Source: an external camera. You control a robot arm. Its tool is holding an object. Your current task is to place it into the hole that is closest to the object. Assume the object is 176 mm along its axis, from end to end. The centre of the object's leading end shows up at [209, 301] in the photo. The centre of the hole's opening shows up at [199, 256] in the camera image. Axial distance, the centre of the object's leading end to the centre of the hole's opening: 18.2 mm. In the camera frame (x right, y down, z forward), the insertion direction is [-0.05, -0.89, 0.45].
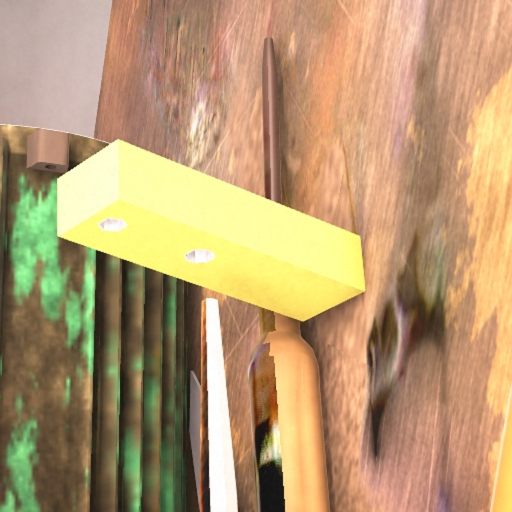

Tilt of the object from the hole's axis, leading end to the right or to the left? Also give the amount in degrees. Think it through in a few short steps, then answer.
Leading end at [209, 301]
50 mm back along its center line: [215, 436]
If it were straight, that would be at [215, 436]
The difference has a component of 0.4 px to the right
At about 2.99 px/mm, that's 0.4 / 2.99 = 0.1 mm
Its back end leans asin(0.1 / 50) = 0° that way
Answer: 0°

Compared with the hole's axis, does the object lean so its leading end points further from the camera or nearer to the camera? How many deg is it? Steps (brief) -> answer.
If it were straight, the object would be seen about 64° from end-on
It's seen about 65° from end-on
Its back end leans 65 - 64 = 1° further from the camera, so its leading end points nearer to the camera
Answer: 1° nearer

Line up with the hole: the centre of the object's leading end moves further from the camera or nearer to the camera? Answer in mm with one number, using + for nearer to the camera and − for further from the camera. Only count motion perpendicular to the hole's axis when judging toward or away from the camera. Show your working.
Leading end at [209, 301], hole at [199, 256]
Gap along the axis ≈ 18.2 mm
Pushed straight in, it lands at [207, 255]
Its miss has a component of 0.7 px nearer to the camera
Scale that way ≈ 1.29 px/mm
Offset = 0.7 / 1.29 = 0.5 mm
Answer: -0.5

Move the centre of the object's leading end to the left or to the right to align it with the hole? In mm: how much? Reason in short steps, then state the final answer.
Leading end at [209, 301], hole at [199, 256]
Gap along the axis ≈ 18.2 mm
Pushed straight in, it lands at [207, 255]
Its miss has a component of 8.2 px to the right
Scale that way ≈ 2.84 px/mm
Offset = 8.2 / 2.84 = 2.9 mm
Answer: 2.9 mm left
